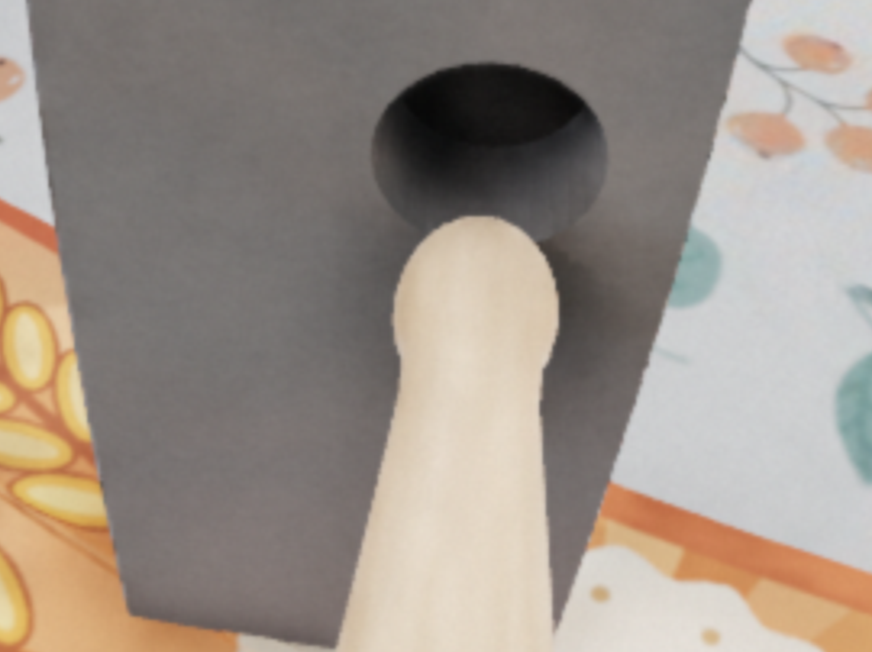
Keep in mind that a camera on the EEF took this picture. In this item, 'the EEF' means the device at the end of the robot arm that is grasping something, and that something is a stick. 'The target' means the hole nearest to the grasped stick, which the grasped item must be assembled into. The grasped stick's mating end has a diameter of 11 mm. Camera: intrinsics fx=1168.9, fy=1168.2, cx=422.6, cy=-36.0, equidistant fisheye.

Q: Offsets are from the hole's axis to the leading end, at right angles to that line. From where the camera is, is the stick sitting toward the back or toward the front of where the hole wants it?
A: back
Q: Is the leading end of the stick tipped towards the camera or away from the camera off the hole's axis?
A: Towards
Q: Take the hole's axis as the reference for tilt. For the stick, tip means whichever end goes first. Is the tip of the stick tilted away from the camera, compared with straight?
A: No
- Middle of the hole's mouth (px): [489, 162]
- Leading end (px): [482, 231]
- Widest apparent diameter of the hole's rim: 239 px
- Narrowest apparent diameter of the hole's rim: 186 px
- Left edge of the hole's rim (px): [370, 155]
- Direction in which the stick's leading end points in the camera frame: [0.09, -0.59, 0.80]
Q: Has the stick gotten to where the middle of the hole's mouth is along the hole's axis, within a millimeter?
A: Yes
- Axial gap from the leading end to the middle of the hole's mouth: 0.9 mm
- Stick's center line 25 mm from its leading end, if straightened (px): [463, 522]
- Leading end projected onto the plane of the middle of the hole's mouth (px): [482, 223]
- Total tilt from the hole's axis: 7.6 deg
